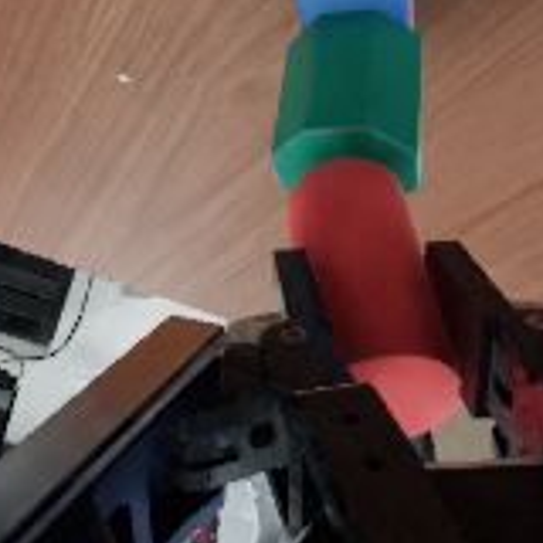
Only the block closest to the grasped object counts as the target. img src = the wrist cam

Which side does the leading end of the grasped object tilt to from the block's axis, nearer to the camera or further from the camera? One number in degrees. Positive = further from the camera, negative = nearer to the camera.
17
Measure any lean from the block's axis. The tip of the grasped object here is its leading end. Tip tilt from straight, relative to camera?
17° away from the camera.
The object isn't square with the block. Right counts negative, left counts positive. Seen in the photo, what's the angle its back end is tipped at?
-11°
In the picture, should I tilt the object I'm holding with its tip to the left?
No
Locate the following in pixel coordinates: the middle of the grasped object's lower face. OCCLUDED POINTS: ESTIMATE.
(343, 202)
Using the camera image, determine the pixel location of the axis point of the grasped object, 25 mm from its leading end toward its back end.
(359, 272)
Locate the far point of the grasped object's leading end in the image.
(343, 244)
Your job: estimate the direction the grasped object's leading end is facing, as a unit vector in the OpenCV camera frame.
[-0.03, -0.67, 0.74]
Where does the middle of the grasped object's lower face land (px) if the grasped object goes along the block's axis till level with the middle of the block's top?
(346, 173)
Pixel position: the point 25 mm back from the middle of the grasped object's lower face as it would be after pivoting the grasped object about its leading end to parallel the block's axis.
(337, 290)
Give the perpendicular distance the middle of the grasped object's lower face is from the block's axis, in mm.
0
